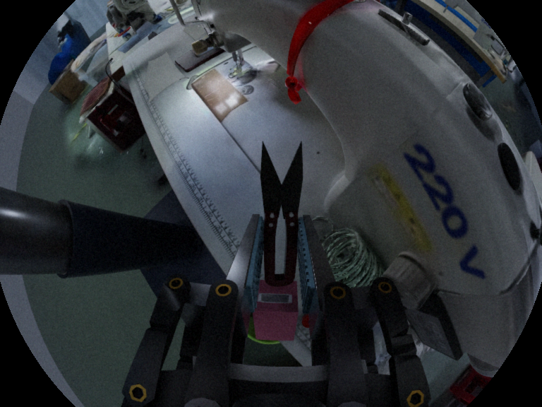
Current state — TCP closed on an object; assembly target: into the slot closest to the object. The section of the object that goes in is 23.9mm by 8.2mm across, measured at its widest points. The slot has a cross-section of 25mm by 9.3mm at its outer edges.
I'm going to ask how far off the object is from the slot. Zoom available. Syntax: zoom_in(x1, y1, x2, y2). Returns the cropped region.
zoom_in(210, 170, 350, 310)
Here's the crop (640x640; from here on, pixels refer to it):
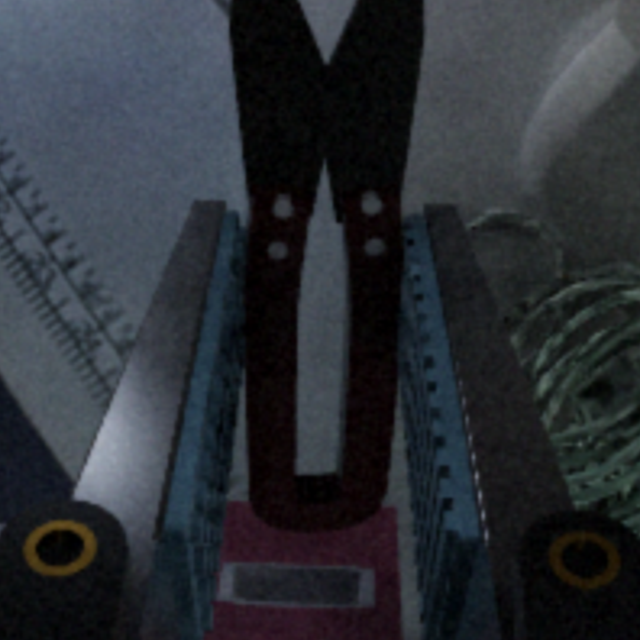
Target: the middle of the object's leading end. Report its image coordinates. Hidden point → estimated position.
[315, 517]
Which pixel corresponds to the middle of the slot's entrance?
[296, 585]
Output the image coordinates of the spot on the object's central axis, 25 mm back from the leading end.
[318, 418]
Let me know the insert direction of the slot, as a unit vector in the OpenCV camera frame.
[0.00, 0.93, 0.37]
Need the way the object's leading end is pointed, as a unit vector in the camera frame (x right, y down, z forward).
[0.00, 0.91, 0.42]
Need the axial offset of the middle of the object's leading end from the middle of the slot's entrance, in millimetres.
19.7 mm
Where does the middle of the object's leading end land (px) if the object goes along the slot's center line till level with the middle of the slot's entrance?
[313, 585]
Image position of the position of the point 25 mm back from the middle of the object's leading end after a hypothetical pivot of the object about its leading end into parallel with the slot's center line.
[318, 412]
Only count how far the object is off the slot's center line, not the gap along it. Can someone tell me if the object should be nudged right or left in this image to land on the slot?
It should be nudged left.
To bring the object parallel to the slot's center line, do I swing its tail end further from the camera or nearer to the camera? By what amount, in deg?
Further, 3.3°
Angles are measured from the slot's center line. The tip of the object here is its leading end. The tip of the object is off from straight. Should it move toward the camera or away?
toward
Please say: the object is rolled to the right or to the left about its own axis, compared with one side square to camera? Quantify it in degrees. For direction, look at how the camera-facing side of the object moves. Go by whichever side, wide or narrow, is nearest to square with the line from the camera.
Right, 6.3°
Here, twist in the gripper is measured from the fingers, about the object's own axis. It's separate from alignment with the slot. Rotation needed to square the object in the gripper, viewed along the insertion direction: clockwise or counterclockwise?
Clockwise
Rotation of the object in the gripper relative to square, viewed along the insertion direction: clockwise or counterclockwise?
Counterclockwise
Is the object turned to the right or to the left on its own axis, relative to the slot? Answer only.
Right
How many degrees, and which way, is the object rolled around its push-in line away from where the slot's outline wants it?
6.9° counterclockwise.
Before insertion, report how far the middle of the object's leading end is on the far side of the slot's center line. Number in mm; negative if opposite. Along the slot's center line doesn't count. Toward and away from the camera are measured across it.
-0.1
